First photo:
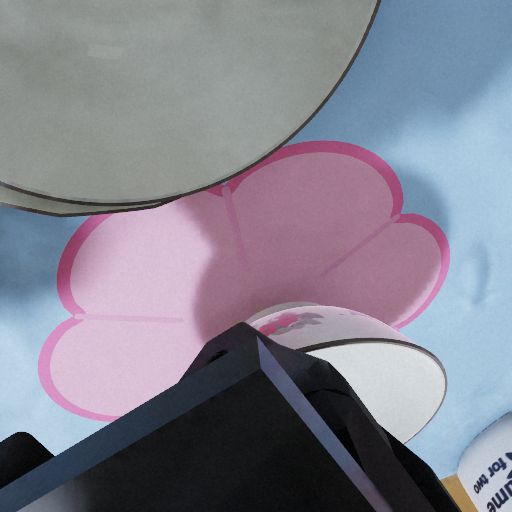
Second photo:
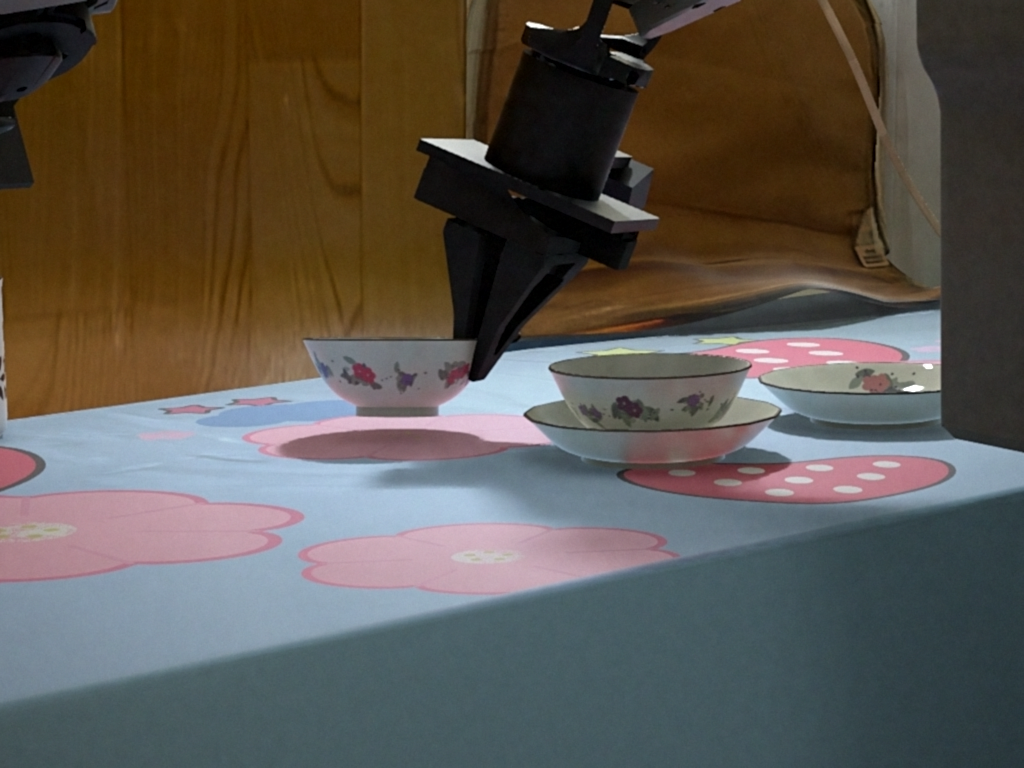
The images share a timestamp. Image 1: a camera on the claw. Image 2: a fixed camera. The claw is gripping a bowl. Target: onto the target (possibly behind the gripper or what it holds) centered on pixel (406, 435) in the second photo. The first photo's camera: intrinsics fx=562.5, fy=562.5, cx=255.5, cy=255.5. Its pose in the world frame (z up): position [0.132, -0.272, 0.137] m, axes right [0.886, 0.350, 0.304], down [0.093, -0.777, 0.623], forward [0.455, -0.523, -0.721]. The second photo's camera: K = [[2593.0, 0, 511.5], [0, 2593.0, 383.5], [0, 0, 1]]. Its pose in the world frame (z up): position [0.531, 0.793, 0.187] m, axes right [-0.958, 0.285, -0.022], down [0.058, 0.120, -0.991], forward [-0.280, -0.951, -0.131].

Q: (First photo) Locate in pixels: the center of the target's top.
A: x=259, y=323

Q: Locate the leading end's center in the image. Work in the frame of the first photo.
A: x=284, y=338

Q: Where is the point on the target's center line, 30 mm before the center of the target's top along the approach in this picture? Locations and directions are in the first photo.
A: x=287, y=386

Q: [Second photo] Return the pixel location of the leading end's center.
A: x=397, y=415

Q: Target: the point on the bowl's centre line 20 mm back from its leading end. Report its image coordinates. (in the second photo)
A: x=397, y=374

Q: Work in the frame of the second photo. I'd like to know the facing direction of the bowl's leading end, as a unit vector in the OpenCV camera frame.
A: [0.00, 1.00, 0.03]

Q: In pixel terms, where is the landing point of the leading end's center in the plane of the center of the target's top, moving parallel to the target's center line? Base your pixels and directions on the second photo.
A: x=397, y=437

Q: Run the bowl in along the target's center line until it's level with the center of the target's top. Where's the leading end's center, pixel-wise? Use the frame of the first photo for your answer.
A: x=274, y=318

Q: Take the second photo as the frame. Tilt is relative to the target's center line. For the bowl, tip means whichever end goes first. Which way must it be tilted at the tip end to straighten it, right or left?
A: right

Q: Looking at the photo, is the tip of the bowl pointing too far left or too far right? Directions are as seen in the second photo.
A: It's pointing too far left.

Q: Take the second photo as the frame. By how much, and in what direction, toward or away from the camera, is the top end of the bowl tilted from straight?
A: 6° away from the camera

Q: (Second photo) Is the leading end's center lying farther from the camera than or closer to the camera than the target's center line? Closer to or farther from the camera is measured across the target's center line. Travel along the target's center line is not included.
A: Closer
